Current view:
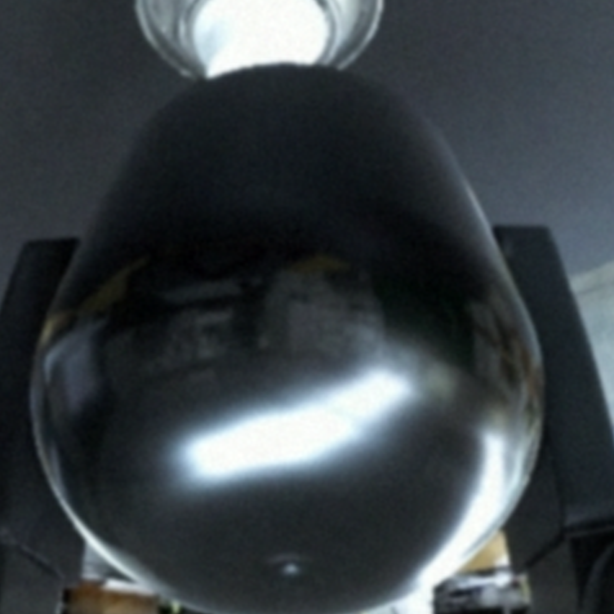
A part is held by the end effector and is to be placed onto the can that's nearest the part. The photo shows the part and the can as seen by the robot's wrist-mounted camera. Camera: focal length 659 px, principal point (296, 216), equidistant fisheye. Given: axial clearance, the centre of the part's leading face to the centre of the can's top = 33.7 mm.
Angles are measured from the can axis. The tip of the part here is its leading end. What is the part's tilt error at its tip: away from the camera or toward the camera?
The tip is off by 25° away from the camera.

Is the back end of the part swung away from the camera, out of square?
No

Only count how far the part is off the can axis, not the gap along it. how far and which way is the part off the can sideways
5.4 mm right

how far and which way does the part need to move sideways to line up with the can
5.4 mm left

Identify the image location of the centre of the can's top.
(255, 80)

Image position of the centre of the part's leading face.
(288, 241)

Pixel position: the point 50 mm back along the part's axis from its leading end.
(288, 543)

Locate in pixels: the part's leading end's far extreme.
(283, 377)

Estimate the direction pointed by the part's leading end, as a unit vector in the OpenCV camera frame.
[-0.01, -0.48, 0.88]

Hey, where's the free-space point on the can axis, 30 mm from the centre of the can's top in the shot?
(250, 217)

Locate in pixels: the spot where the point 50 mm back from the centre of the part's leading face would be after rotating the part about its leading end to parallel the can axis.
(294, 606)

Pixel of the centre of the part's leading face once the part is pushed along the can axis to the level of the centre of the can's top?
(285, 82)
